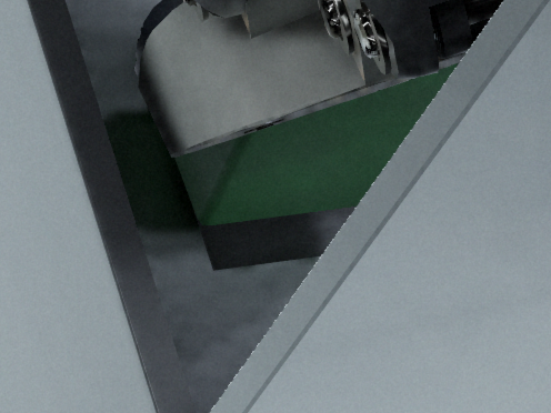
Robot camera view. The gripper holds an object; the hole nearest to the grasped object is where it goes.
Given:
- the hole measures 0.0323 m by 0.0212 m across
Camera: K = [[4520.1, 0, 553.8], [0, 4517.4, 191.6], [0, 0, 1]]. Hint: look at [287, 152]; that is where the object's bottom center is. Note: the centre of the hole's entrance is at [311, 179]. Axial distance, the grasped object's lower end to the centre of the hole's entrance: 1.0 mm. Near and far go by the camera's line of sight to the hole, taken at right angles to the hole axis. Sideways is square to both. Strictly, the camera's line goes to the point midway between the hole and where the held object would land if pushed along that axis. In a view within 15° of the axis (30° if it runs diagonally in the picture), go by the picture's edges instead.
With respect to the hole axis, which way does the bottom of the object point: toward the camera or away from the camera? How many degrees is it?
toward, 3°
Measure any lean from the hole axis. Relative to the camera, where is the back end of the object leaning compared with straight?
Away from the camera
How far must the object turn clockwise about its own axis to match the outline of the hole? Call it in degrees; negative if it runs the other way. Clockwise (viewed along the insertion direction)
1
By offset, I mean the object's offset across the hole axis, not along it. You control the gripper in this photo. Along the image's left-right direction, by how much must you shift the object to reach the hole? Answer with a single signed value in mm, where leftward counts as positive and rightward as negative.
-4.1 mm
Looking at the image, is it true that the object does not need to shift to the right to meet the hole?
No
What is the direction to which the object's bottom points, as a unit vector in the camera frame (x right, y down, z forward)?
[-0.32, 0.55, 0.77]
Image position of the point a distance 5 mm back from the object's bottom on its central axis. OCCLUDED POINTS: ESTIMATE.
[298, 129]
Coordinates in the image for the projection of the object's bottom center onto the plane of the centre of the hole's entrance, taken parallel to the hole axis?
[284, 156]
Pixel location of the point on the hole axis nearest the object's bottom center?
[313, 175]
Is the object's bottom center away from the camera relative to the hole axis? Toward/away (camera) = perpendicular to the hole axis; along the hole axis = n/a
yes
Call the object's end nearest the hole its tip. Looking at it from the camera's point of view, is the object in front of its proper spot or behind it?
behind
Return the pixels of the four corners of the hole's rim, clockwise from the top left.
[163, 119], [406, 90], [458, 238], [212, 271]
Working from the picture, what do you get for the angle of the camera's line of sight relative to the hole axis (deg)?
35°
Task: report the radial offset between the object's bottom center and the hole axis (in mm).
4.3 mm
